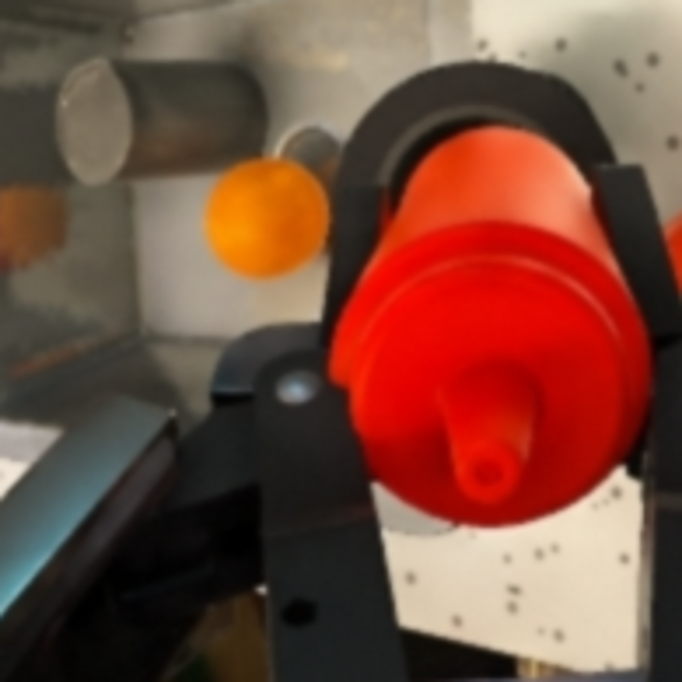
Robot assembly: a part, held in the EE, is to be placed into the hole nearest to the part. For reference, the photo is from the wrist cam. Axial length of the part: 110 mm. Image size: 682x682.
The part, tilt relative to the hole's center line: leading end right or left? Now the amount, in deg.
0.3° left
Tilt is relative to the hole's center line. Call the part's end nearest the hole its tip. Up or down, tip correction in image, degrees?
Down 7.2°
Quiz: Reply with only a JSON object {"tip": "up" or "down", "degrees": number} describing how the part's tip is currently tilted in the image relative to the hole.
{"tip": "up", "degrees": 7.2}
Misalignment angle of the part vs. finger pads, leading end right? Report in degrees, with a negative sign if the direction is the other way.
-1.6
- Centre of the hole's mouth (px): [479, 207]
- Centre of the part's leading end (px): [497, 218]
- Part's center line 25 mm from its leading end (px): [507, 253]
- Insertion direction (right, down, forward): [-0.09, -0.03, 1.00]
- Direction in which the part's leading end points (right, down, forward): [-0.09, -0.15, 0.98]
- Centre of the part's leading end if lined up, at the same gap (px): [483, 215]
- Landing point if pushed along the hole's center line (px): [492, 210]
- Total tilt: 7.2°
